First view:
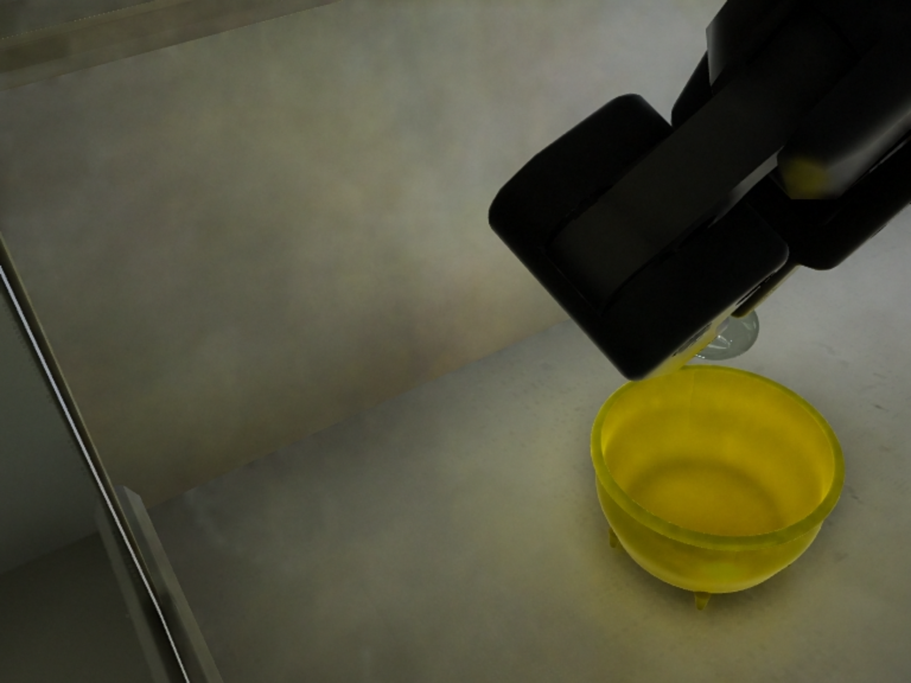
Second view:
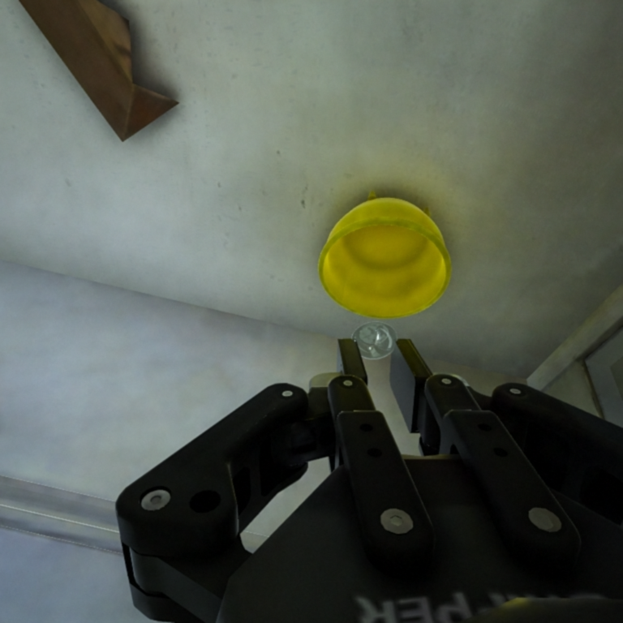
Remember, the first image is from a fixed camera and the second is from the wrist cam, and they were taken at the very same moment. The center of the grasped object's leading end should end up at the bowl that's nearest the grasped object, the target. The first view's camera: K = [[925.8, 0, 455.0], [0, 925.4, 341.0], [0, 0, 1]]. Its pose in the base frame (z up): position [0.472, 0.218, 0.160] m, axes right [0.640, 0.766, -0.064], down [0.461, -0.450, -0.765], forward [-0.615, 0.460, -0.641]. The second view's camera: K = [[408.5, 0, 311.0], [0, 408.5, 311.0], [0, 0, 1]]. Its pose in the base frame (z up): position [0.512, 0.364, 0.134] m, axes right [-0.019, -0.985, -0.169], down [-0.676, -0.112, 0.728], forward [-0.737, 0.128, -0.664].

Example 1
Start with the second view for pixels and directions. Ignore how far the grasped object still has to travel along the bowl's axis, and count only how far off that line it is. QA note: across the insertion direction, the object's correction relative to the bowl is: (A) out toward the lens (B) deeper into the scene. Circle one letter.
A
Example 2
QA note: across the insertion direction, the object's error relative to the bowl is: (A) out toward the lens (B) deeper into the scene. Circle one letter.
B
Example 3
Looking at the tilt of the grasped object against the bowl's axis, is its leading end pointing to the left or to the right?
Left
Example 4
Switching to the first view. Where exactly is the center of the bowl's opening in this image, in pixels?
(715, 444)
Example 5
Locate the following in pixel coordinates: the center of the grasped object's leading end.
(712, 334)
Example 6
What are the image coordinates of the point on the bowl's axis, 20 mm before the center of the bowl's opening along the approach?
(725, 383)
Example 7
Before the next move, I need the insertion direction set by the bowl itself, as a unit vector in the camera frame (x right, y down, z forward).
[0.06, 0.77, 0.64]
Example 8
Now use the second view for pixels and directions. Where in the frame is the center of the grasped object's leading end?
(373, 334)
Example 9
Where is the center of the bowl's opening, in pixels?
(382, 275)
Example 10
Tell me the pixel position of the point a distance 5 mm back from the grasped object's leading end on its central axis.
(374, 343)
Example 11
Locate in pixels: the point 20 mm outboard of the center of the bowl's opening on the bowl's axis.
(379, 307)
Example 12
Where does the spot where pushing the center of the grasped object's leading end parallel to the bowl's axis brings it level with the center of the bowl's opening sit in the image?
(377, 284)
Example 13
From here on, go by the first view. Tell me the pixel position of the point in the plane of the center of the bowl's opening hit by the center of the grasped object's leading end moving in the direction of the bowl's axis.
(698, 428)
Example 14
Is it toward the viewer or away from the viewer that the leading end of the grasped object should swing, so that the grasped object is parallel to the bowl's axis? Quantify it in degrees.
Toward, 10°
